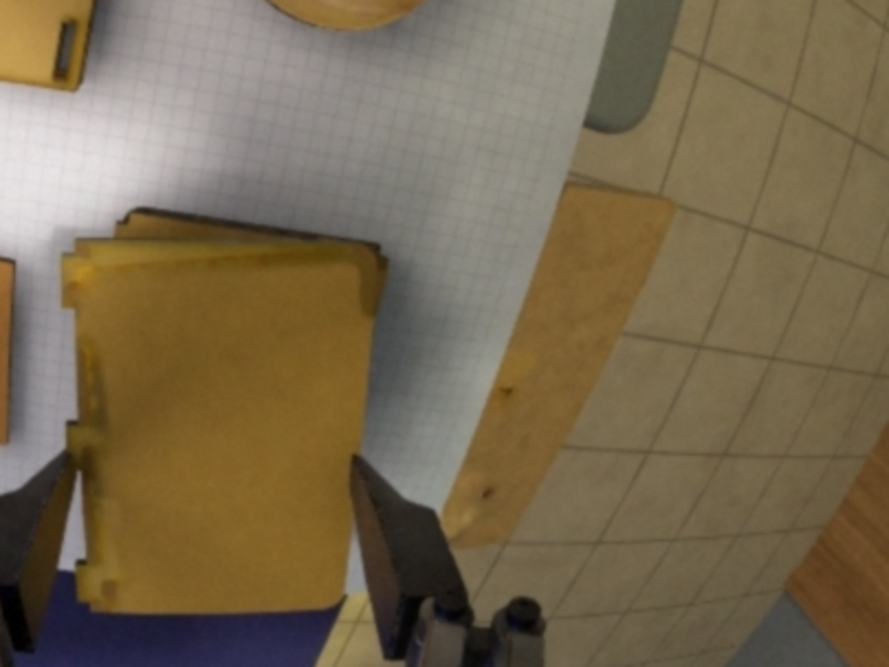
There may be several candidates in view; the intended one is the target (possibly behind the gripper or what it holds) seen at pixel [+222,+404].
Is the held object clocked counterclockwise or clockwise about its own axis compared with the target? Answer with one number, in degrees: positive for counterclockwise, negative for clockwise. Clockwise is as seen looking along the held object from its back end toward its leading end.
8
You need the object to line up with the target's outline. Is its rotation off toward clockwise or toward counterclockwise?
It's off toward counterclockwise.
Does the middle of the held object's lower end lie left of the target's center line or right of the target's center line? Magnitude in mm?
3 mm left
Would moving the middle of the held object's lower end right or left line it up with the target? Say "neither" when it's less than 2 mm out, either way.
Right
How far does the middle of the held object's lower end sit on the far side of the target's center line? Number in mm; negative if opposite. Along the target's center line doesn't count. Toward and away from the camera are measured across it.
-3
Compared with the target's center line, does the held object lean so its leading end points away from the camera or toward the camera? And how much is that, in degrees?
11° away
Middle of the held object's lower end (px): [214, 445]
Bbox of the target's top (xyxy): [80, 208, 395, 546]
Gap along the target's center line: 24 mm
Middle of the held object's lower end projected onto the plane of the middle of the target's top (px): [210, 395]
